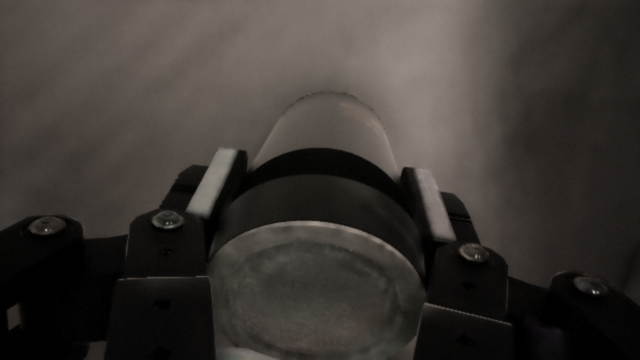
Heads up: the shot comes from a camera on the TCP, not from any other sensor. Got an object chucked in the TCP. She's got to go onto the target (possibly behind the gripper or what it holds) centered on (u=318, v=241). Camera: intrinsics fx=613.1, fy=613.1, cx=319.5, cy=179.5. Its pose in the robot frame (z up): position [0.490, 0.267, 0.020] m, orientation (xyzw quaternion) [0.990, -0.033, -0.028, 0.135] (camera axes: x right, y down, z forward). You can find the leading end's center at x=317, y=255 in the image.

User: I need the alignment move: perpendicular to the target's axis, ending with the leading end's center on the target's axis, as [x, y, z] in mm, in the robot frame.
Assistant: [-0.4, -0.4, 0.0]
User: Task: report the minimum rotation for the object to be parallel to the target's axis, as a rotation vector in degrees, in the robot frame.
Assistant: [-23, 4, 0]
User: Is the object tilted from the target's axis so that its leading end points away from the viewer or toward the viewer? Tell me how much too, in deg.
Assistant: 23.3° toward
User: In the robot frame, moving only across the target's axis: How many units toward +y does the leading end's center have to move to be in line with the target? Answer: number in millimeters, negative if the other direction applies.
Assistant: -0.4
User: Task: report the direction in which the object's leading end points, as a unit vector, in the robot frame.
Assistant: [0.07, 0.39, -0.92]
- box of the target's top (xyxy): [222, 147, 415, 327]
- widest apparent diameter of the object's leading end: 209 px
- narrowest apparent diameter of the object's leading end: 145 px
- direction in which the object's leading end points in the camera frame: [0.08, -0.63, 0.78]
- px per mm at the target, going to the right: 4.7
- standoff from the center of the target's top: 8.8 mm
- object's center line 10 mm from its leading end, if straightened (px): x=315, y=276
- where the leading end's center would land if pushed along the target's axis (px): x=320, y=239
